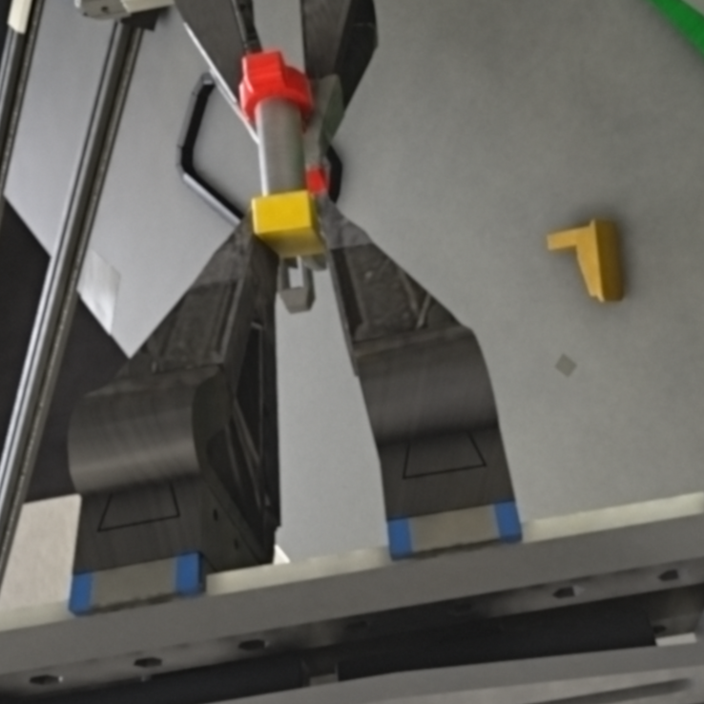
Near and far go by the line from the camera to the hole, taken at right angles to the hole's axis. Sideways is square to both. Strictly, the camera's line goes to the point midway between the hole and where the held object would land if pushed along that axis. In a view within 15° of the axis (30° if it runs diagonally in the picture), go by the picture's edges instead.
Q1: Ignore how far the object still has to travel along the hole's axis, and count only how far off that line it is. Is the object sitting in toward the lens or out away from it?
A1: in
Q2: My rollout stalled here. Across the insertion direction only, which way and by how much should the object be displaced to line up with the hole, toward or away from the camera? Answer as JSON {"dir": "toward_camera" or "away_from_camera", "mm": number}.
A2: {"dir": "away_from_camera", "mm": 4}
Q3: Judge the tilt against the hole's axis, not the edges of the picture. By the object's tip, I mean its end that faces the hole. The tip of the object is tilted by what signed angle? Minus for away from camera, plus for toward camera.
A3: -10.5°
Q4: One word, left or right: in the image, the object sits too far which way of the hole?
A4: right
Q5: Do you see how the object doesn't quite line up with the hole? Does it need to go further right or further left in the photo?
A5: It needs to go further left.
